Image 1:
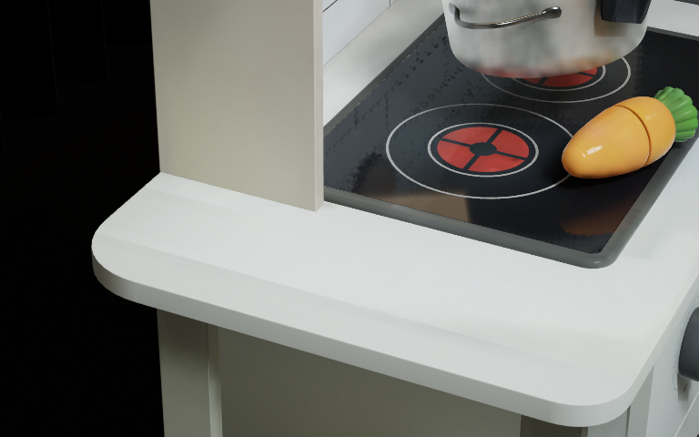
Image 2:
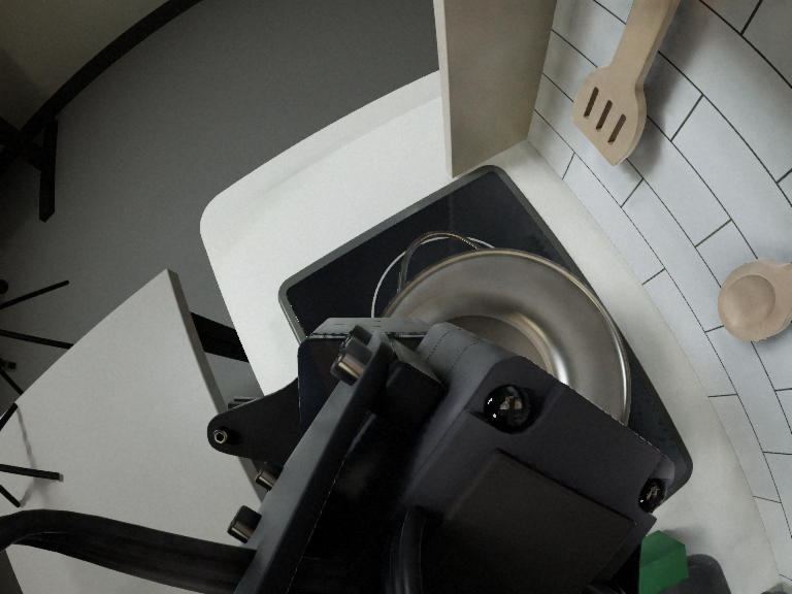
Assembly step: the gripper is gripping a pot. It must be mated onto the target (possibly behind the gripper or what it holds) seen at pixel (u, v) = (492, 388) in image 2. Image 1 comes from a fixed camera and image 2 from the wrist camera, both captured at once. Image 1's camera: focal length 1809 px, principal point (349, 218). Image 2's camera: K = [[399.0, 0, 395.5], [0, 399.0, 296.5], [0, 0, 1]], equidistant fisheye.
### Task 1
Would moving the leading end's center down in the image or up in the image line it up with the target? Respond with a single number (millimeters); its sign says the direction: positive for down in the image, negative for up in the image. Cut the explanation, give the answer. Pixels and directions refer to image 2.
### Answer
-3.7
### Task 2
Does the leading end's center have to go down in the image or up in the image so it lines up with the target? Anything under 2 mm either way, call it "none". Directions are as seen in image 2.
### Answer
up
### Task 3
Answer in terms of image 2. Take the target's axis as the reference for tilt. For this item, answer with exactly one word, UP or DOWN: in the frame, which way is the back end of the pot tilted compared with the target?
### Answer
UP
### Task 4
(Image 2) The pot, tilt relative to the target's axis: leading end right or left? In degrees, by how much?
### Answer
left, 12 degrees
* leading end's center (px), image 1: (549, 51)
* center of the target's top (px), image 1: (527, 108)
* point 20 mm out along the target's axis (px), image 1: (529, 77)
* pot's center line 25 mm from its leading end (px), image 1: (545, 8)
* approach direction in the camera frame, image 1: [-0.01, 0.85, 0.52]
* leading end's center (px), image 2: (477, 394)
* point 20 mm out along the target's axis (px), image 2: (495, 387)
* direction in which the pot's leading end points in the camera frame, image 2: [-0.08, 0.29, 0.95]
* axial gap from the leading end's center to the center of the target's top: 40.3 mm
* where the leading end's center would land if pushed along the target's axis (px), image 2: (473, 395)
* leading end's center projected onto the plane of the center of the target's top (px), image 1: (545, 114)
